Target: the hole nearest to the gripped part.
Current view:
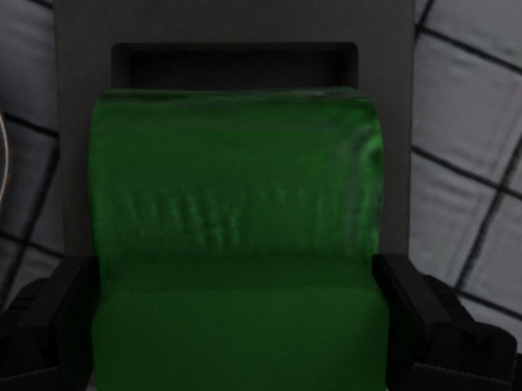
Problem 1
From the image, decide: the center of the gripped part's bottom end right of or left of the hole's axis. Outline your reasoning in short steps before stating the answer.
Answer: Leading end at x=232, y=205, hole at x=235, y=165
Gap along the axis ≈ 6.5 mm
Pushed straight in, it lands at x=233, y=202
Its miss has a component of 2.7 px left
Scale that way ≈ 3.59 px/mm
Offset = 2.7 / 3.59 = 0.8 mm
Answer: Left

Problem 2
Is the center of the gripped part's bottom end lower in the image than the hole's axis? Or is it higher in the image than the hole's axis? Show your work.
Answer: Leading end at x=232, y=205, hole at x=235, y=165
Gap along the axis ≈ 6.5 mm
Pushed straight in, it lands at x=233, y=202
Its miss has a component of 37.1 px down in the image
Scale that way ≈ 3.57 px/mm
Offset = 37.1 / 3.57 = 10.4 mm
Answer: Lower

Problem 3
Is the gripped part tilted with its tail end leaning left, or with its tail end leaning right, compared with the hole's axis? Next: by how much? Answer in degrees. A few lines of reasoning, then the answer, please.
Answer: Leading end at x=232, y=205
50 mm back along its center line: x=233, y=274
If it were straight, that would be at x=228, y=243
The difference has a component of 4.8 px right
At about 5.04 px/mm, that's 4.8 / 5.04 = 1.0 mm
Its tail end leans asin(1.0 / 50) = 1° that way, so its leading end points left
Answer: Right, 1 degree

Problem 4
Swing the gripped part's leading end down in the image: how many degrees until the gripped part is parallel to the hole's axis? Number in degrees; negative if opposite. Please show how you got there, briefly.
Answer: Leading end at x=232, y=205
50 mm back along its center line: x=233, y=274
If it were straight, that would be at x=228, y=243
The difference has a component of 30.8 px down in the image
At about 4.92 px/mm, that's 30.8 / 4.92 = 6.3 mm
Its tail end leans asin(6.3 / 50) = 7° that way, so its leading end points up in the image
Answer: 7

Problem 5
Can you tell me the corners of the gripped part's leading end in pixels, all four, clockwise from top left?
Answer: x=105, y=88, x=355, y=86, x=347, y=311, x=119, y=315

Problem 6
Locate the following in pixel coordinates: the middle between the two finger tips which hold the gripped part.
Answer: x=236, y=298

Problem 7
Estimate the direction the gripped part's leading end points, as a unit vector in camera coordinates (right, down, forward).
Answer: [-0.03, -0.27, 0.96]

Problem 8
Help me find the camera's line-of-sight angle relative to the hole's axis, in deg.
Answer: 5 degrees

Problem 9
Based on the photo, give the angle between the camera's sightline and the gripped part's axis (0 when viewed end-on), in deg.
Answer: 16 degrees

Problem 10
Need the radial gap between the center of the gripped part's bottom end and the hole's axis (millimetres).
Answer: 10.4 mm
